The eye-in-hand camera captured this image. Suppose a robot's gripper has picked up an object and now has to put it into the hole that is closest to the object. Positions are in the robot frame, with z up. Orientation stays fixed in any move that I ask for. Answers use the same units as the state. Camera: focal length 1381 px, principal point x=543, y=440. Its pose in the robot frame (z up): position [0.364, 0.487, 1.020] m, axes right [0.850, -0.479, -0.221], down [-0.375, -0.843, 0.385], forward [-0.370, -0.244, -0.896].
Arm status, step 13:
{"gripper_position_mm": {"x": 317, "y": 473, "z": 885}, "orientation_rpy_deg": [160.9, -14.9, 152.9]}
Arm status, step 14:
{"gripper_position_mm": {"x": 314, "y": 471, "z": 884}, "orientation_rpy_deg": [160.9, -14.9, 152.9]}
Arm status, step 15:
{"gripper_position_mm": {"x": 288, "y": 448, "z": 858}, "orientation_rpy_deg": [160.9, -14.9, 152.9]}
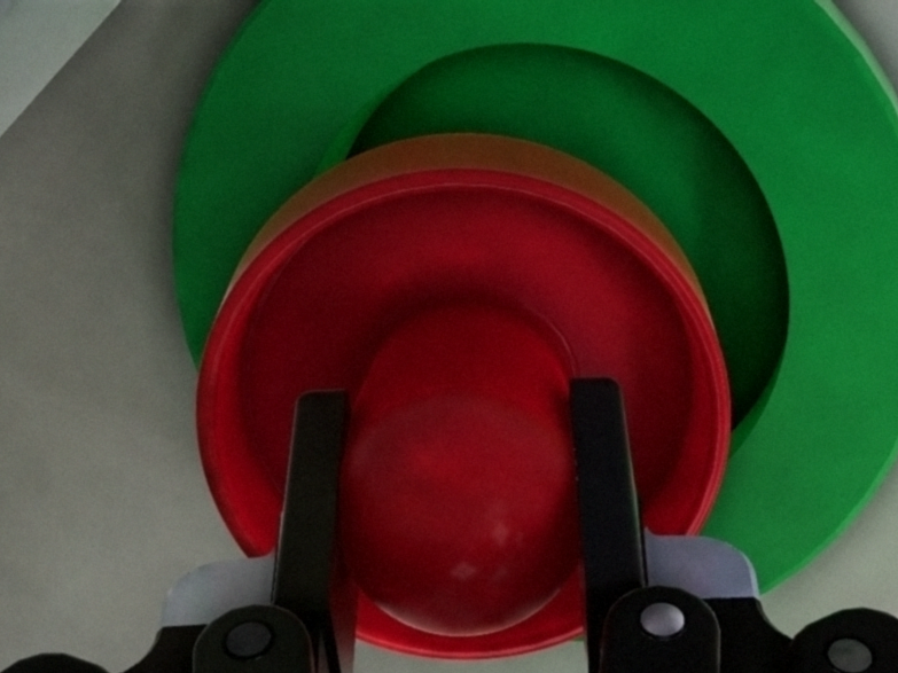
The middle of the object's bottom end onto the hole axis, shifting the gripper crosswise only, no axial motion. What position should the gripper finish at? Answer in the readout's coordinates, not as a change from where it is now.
{"x": 299, "y": 452, "z": 858}
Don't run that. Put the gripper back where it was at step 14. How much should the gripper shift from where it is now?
{"x": 26, "y": 23, "z": 26}
